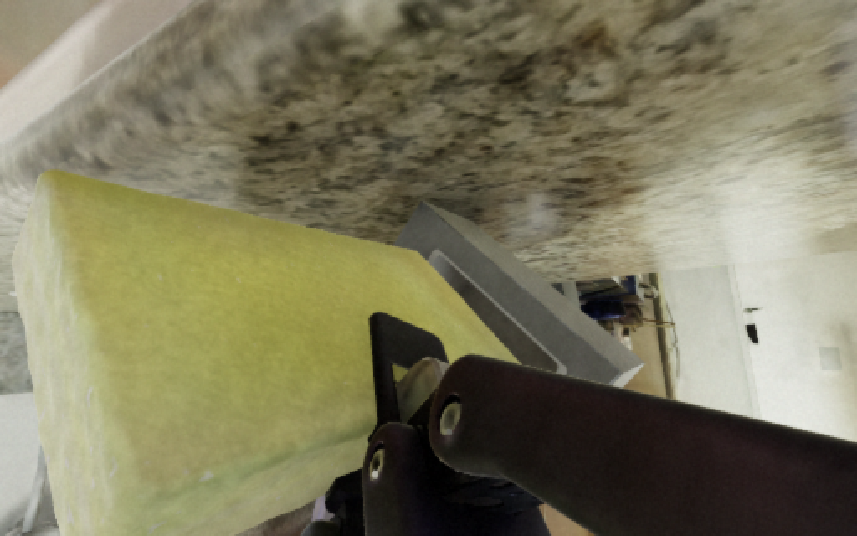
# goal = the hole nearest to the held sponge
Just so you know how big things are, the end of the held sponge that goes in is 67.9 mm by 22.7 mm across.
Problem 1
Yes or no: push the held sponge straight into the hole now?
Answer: No. Turn the held sponge 4° anticlockwise, as seen from its rear end. Then push it straight in.
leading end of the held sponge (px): (453, 327)
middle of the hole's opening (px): (475, 327)
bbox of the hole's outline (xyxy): [408, 252, 562, 417]
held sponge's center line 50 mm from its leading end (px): (361, 331)
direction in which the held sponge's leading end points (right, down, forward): [0.56, 0.10, 0.82]
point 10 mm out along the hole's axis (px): (463, 327)
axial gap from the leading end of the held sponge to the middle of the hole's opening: 18.3 mm
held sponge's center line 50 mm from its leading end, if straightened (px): (359, 328)
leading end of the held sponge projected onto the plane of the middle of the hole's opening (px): (476, 327)
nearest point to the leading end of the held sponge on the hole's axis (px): (452, 327)
